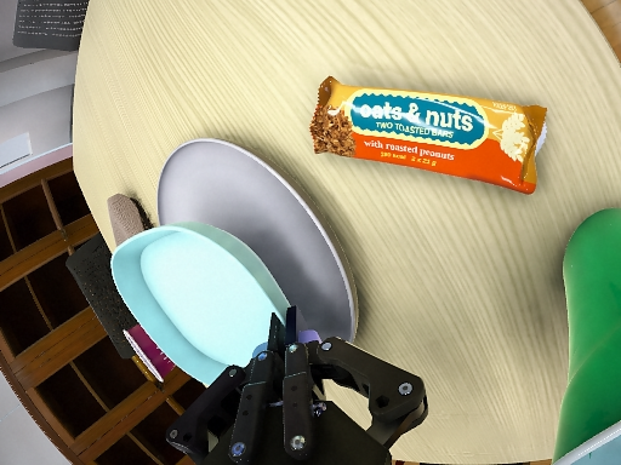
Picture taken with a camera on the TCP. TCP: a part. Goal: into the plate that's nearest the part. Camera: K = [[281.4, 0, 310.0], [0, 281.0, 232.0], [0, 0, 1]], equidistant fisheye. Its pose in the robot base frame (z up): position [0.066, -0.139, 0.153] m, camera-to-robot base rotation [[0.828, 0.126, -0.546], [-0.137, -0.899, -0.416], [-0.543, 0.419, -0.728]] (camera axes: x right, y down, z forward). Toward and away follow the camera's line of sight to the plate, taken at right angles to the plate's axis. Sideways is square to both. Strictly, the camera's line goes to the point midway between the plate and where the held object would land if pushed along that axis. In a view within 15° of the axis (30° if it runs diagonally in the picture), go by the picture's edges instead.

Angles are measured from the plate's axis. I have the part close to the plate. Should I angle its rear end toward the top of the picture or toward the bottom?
Top
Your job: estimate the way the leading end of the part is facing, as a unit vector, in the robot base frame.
[-0.27, 0.03, -0.96]
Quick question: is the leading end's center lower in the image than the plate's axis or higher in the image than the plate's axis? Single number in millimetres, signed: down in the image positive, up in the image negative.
17
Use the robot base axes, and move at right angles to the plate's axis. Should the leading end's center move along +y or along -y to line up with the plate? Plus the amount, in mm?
+y, 11 mm
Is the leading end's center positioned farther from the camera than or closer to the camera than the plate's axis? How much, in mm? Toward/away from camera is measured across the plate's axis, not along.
Unclear from this view: somewhere between 14 mm closer and 3 mm closer. A closer look or another angle would help.
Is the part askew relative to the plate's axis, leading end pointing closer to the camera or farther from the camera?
Farther
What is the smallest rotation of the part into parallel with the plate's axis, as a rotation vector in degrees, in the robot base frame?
[-2, -16, 0]
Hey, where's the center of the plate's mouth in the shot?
[229, 276]
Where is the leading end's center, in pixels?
[215, 308]
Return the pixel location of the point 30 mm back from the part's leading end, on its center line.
[197, 331]
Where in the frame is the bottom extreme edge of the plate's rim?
[309, 373]
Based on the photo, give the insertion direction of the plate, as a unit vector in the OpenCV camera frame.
[0.54, -0.42, 0.73]
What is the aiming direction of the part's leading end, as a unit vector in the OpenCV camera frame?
[0.29, -0.46, 0.84]
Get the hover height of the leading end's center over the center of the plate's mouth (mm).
35 mm
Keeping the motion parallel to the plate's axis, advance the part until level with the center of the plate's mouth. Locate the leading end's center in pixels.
[241, 288]
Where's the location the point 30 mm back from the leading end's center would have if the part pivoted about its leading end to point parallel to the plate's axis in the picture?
[190, 328]
